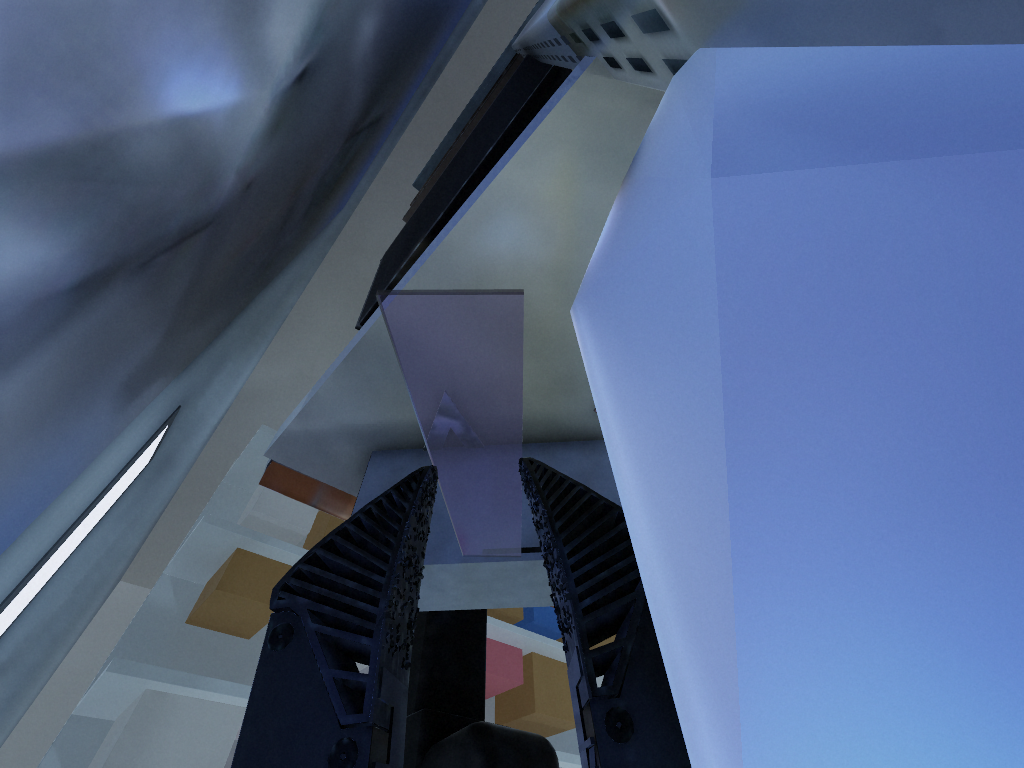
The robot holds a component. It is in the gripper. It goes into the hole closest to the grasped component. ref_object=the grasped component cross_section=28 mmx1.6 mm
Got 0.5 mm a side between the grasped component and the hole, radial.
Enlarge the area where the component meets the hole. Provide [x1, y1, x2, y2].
[400, 370, 620, 590]
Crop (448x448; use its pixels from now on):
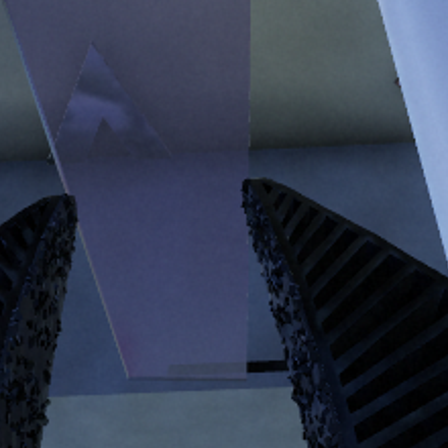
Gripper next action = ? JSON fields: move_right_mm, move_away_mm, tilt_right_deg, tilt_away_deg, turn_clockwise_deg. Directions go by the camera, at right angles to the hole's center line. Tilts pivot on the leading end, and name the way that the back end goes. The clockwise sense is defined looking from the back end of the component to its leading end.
{"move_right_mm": 12.1, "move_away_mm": 2.5, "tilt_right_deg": -1, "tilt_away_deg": 13, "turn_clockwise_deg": -2}
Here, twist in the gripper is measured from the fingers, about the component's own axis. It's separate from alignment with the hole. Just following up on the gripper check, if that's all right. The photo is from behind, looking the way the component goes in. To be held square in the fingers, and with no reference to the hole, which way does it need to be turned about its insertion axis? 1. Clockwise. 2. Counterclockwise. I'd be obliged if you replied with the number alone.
2
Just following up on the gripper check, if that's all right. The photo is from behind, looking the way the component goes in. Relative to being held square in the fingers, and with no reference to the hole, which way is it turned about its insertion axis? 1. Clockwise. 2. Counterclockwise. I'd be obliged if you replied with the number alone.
1
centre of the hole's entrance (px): (237, 367)
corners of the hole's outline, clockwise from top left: (177, 365), (296, 360), (297, 370), (177, 375)
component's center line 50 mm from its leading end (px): (174, 296)
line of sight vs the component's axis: 17°
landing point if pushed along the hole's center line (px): (188, 384)
